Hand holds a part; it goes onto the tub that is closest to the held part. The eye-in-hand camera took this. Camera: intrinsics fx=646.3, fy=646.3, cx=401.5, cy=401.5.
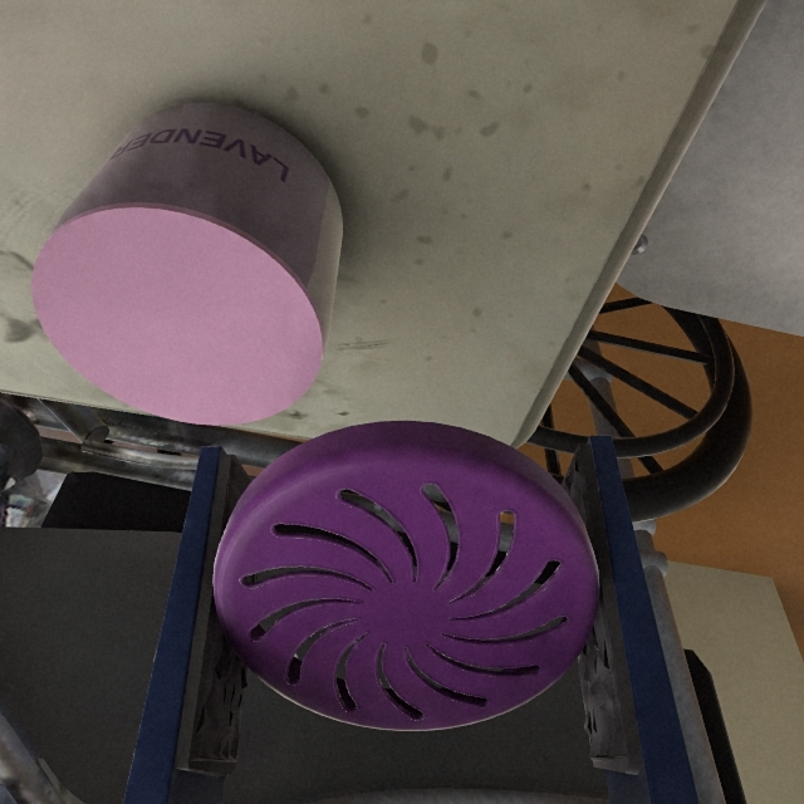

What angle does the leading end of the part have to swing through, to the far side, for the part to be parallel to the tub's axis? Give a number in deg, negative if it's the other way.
-18

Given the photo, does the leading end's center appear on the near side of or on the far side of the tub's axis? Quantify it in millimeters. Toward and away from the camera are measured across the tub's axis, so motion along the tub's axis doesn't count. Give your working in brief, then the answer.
Leading end at (405, 577), tub at (181, 333)
Gap along the axis ≈ 43.4 mm
Pushed straight on, it lands at (413, 392)
Its miss has a component of 9.0 px to the far side
Scale that way ≈ 3.36 px/mm
Offset = 9.0 / 3.36 = 2.7 mm
So: Far side, 2.7 mm

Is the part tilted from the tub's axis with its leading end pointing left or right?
Right

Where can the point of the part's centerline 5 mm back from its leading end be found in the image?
(405, 599)

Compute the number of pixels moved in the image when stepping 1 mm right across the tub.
5.2

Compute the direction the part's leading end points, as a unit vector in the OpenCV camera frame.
[0.03, -0.49, 0.87]

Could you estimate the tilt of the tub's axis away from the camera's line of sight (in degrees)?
46 degrees

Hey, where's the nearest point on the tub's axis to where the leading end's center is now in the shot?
(105, 519)
